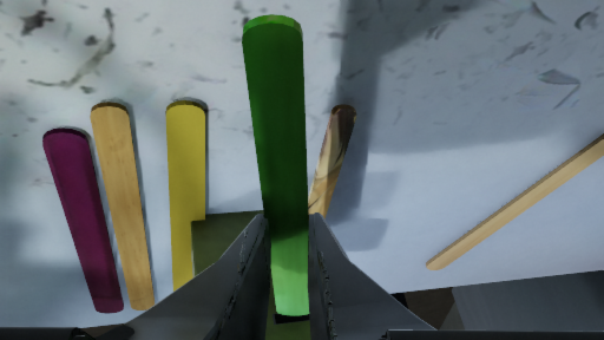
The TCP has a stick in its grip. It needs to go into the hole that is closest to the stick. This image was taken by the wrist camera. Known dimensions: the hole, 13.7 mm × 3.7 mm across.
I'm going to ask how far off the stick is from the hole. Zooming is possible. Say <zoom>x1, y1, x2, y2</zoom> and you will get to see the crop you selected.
<zoom>210, 220, 330, 340</zoom>
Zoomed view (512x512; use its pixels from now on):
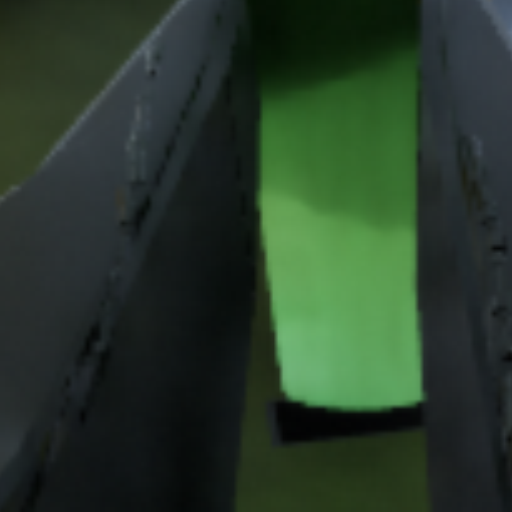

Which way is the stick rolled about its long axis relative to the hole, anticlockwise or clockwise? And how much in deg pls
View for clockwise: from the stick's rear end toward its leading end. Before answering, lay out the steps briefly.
Across its leading end, its midline runs from (304, 398) to (414, 398)
Matched to the hole, that would run from (305, 408) to (413, 388)
So it's rolled about 10° clockwise
=> 10 deg clockwise

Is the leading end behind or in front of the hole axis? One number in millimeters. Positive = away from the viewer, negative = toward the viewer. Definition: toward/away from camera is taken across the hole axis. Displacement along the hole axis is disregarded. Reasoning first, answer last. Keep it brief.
Leading end at (359, 398), hole at (359, 413)
Gap along the axis ≈ 3.8 mm
Pushed straight in, it lands at (353, 417)
Its miss has a component of 5.5 px toward the viewer
Scale that way ≈ 11.43 px/mm
Offset = 5.5 / 11.43 = 0.5 mm
=> -0.5

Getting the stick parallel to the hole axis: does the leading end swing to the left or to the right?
left

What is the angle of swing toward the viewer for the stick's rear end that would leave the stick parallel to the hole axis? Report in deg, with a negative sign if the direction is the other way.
-7

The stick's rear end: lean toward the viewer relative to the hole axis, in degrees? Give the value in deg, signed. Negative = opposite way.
7

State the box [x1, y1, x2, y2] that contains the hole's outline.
[273, 383, 444, 444]

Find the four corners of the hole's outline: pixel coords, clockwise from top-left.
(273, 402), (435, 383), (444, 425), (280, 444)

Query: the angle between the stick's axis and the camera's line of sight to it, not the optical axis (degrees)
19

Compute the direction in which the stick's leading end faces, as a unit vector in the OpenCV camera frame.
[0.01, 0.54, 0.84]
